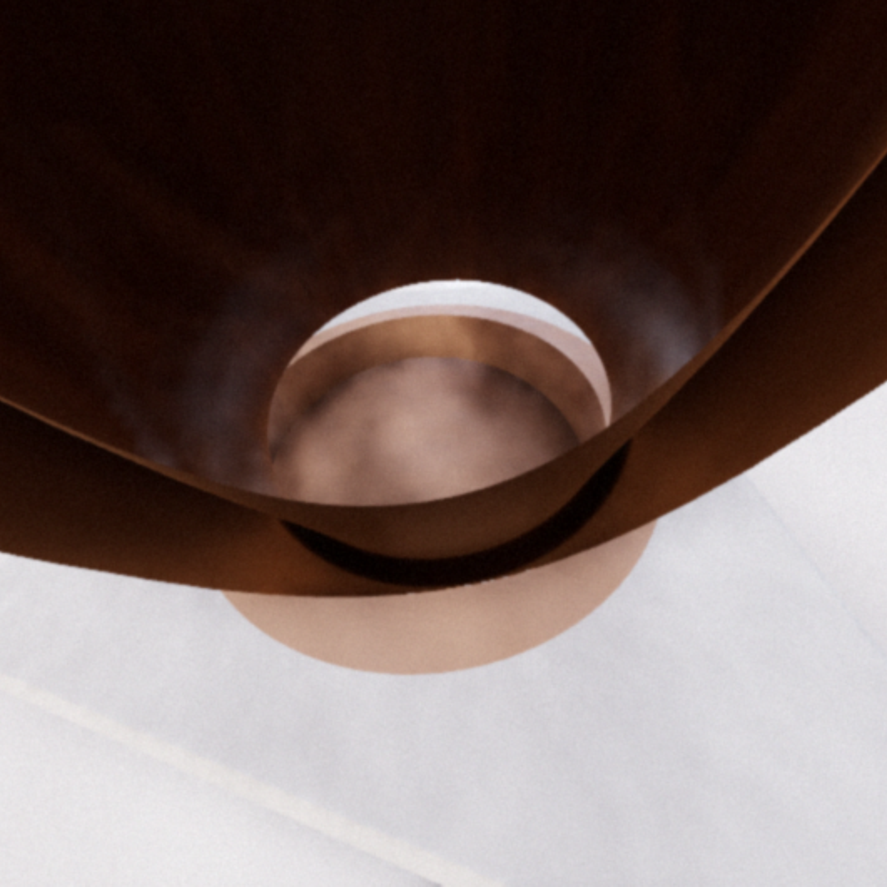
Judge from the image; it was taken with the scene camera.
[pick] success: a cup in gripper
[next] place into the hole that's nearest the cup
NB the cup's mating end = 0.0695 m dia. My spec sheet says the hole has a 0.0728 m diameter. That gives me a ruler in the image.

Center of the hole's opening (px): [408, 392]
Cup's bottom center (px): [422, 374]
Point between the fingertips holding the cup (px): [359, 18]
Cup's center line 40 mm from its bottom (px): [356, 117]
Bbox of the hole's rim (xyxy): [236, 314, 606, 589]
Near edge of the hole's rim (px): [434, 588]
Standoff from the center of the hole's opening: 8.6 mm
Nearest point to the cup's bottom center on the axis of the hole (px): [403, 360]
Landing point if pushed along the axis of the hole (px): [426, 407]
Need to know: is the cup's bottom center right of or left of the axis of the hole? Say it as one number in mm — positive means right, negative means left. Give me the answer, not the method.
+3.2
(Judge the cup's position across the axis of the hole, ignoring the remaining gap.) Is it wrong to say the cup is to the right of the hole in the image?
No
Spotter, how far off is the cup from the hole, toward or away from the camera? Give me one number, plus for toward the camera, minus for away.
+5.5 mm
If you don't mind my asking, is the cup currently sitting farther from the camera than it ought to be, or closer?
closer
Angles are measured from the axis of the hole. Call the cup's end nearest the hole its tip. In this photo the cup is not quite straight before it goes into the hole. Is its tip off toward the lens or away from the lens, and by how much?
Away from the lens, 11°
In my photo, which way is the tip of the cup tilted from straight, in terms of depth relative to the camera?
Away from the camera
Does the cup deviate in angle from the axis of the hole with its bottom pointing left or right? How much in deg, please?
Right, 4°
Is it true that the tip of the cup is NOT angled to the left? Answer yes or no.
yes
